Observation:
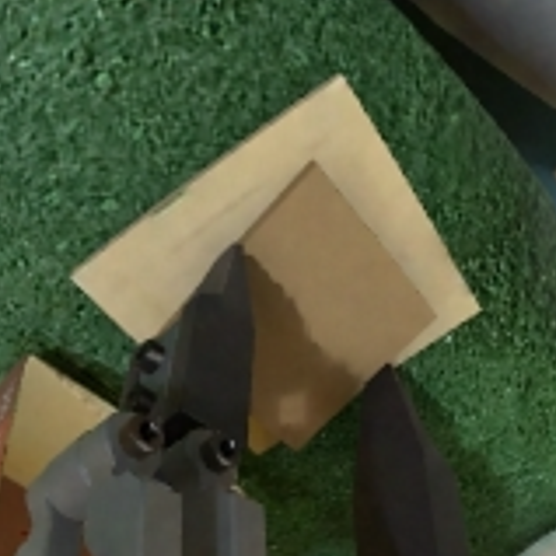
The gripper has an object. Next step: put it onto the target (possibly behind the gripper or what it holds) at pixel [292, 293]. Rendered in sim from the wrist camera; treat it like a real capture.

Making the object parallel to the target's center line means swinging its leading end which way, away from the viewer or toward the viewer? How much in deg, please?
2° toward
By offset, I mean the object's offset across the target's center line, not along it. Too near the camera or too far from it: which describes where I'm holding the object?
Too far from it.
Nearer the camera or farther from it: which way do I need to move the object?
Nearer the camera.
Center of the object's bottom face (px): x=301, y=316
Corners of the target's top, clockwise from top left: x=67, y=277, x=341, y=74, x=488, y=308, x=258, y=456
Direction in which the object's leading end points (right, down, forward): [-0.23, -0.51, 0.83]
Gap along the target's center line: 0.0017 m
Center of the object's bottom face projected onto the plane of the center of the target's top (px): x=299, y=312
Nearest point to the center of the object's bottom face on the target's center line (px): x=294, y=297
